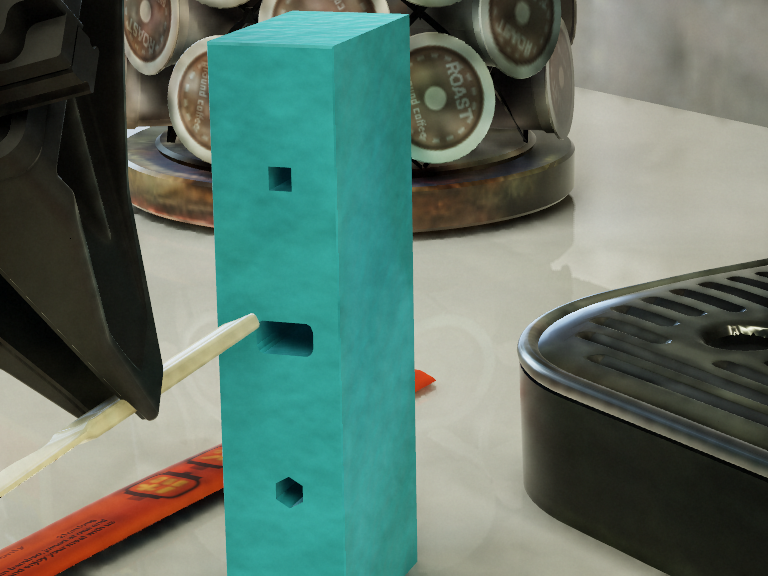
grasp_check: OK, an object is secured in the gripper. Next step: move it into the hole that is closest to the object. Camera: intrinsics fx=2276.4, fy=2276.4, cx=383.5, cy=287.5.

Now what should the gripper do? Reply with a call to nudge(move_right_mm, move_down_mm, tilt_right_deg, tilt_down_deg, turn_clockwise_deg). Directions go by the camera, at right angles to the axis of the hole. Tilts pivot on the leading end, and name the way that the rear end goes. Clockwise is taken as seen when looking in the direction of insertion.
nudge(5.8, 5.3, 0, 0, 24)
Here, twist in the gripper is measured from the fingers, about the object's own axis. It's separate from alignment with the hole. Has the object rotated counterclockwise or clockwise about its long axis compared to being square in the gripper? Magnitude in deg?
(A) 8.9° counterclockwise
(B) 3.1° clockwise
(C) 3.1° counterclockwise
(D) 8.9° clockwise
A
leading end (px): (243, 324)
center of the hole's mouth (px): (284, 338)
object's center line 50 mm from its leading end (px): (145, 389)
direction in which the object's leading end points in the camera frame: [0.33, -0.24, 0.91]
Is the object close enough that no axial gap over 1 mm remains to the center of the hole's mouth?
no
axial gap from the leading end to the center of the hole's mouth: 9.5 mm
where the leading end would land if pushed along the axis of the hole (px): (259, 313)
